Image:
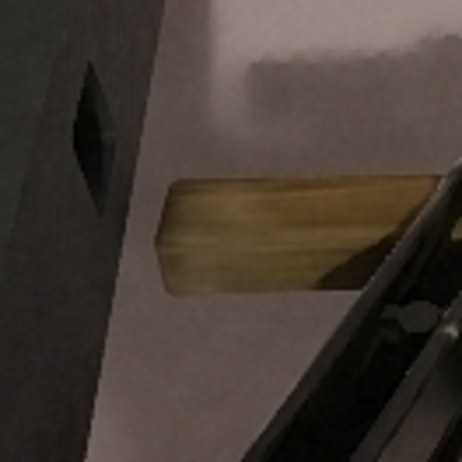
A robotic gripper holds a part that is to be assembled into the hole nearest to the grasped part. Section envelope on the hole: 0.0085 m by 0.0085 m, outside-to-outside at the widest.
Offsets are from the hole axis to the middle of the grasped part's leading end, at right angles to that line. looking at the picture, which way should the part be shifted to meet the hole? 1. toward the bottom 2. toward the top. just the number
2
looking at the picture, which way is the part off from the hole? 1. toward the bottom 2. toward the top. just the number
1
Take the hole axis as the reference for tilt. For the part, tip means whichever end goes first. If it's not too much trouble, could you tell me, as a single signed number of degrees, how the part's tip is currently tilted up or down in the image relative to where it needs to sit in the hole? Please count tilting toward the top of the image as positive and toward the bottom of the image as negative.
+7°
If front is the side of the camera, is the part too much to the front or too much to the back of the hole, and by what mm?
Too much to the back, 8.9 mm.
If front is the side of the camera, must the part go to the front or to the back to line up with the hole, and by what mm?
To the front, 8.9 mm.
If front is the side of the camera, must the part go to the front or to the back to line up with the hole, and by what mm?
To the front, 8.9 mm.
